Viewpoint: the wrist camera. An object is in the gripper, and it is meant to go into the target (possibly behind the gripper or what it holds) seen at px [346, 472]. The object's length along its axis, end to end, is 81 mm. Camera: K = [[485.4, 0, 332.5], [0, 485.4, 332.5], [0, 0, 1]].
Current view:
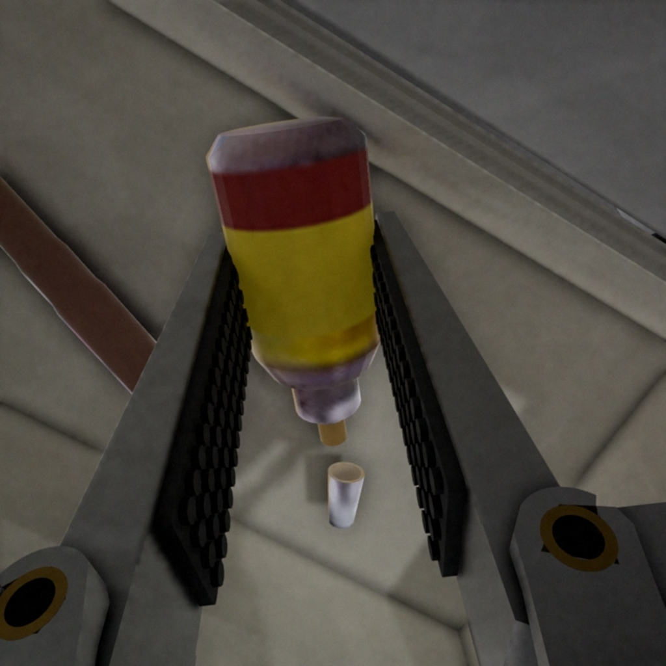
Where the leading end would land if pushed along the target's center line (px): (329, 474)
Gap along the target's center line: 12.0 mm
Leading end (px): (333, 437)
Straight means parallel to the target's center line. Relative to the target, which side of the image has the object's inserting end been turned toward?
Right
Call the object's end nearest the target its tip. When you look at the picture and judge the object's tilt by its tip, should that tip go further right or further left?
The tip should go further left.
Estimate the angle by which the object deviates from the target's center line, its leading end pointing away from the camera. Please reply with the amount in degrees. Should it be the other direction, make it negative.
12.0
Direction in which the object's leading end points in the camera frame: [0.13, 0.88, 0.46]
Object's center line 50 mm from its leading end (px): (306, 267)
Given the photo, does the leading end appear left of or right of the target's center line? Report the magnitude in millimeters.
Left, 4.6 mm
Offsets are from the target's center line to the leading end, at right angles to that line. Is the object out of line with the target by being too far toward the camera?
Yes
